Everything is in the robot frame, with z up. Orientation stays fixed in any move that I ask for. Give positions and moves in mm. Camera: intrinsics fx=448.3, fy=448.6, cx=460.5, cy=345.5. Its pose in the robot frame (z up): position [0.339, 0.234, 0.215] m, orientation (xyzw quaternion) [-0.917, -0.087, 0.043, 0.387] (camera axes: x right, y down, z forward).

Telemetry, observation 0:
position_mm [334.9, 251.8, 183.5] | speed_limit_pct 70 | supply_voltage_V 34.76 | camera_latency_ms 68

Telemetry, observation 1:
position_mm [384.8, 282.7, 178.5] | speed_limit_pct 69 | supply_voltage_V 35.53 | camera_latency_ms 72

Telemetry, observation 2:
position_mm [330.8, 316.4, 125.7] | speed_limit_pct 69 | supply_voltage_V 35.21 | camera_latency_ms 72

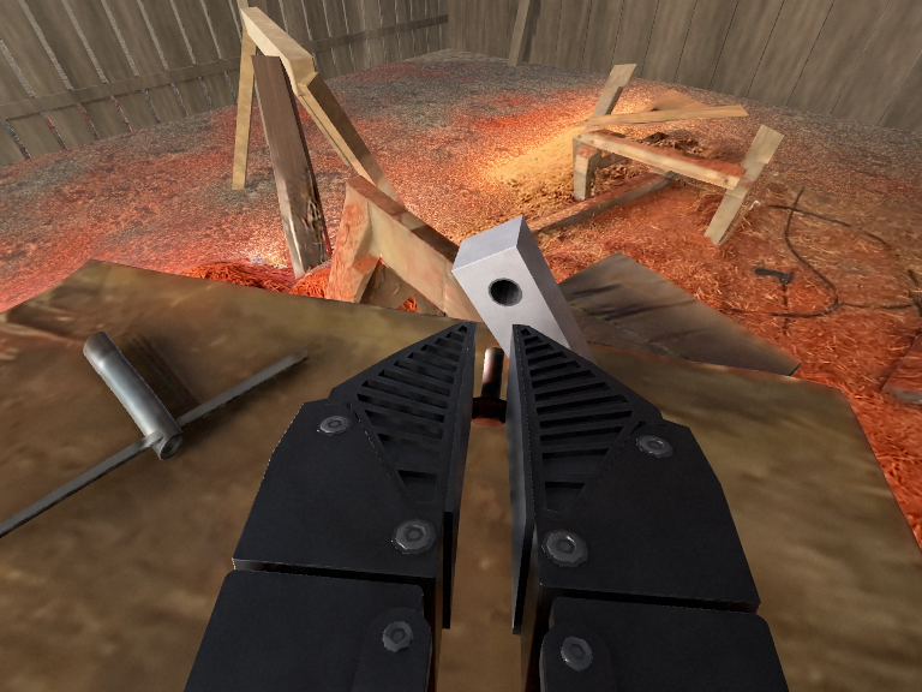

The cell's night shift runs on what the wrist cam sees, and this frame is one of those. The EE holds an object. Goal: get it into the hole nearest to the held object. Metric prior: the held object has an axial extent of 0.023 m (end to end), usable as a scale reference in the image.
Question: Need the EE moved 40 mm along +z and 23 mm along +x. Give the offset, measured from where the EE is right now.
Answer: [23.0, 0.0, 40.0]

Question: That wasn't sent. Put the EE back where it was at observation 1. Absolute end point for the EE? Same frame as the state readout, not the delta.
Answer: [384.8, 282.7, 178.5]

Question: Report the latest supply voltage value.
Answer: 35.21 V
